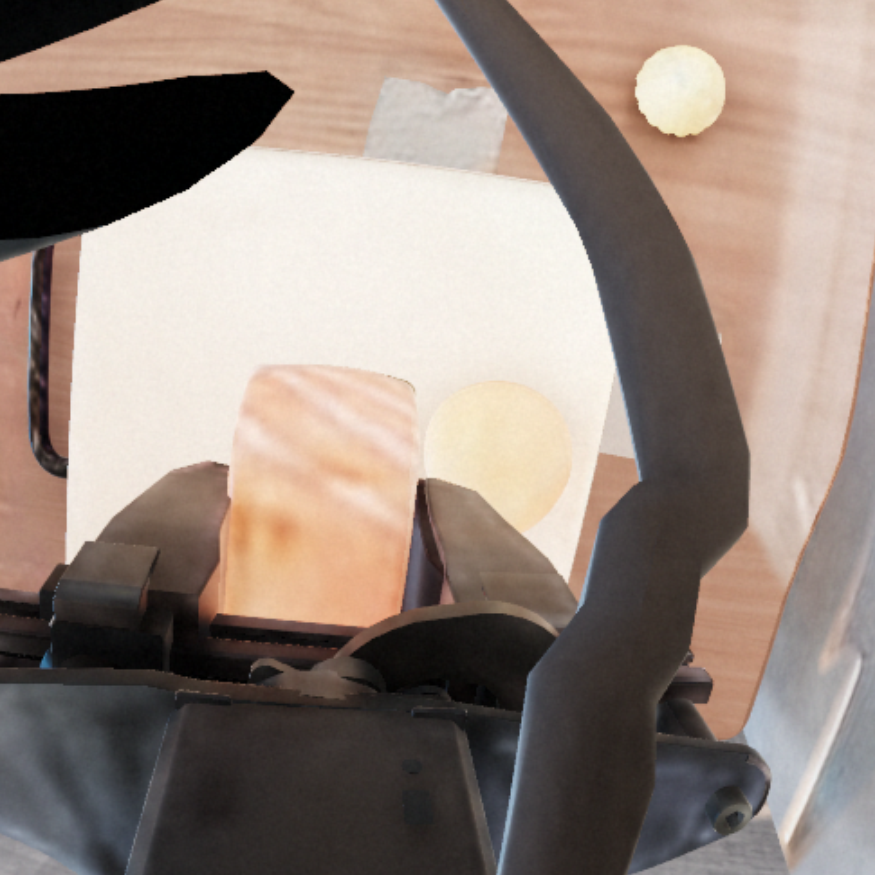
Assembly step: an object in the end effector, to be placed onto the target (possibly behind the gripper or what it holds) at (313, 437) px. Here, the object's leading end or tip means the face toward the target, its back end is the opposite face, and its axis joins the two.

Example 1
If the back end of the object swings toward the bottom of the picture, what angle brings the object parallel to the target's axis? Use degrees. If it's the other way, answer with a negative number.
1

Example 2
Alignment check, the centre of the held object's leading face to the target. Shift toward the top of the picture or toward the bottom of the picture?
down

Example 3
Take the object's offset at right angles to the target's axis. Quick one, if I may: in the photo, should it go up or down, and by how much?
Down, 4.6 mm

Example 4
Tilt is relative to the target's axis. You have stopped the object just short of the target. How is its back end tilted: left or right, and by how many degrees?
Right, 13°

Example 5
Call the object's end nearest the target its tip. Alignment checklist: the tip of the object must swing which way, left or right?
right

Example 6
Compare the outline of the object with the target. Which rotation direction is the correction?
Clockwise

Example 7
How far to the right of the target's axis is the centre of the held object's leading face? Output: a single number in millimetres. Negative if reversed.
19.4

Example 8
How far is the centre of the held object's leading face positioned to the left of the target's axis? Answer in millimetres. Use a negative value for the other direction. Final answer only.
-19.4
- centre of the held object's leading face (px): (319, 507)
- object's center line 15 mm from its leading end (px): (317, 534)
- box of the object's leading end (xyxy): [230, 357, 417, 643]
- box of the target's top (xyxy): [63, 135, 646, 733]
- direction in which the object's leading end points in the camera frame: [0.02, -0.26, 0.97]
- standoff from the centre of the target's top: 70.5 mm
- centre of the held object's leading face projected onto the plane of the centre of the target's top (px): (388, 423)
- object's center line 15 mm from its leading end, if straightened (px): (296, 535)
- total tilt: 13 deg
